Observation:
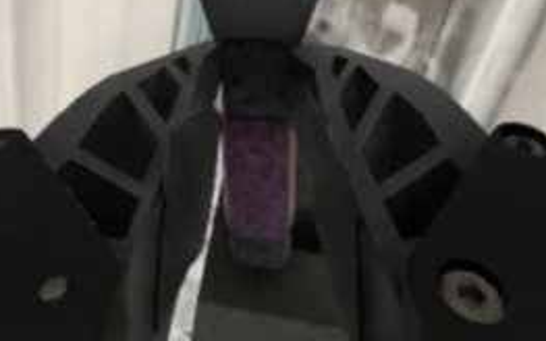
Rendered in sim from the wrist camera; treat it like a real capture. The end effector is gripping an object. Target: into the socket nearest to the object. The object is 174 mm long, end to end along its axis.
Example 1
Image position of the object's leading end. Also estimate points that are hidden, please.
(260, 252)

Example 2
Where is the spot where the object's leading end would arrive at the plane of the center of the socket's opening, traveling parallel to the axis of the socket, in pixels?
(259, 258)

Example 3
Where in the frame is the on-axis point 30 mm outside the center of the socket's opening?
(330, 167)

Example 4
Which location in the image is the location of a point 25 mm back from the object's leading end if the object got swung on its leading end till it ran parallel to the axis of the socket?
(273, 197)

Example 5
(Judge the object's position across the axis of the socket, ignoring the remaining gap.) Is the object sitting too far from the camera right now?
No

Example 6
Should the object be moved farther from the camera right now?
Yes

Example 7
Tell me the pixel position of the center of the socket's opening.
(312, 230)

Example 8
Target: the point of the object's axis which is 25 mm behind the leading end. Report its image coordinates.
(260, 197)

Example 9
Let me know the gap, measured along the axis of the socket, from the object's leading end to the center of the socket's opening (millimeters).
3.3

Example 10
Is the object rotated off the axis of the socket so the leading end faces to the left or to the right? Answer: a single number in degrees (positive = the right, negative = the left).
9
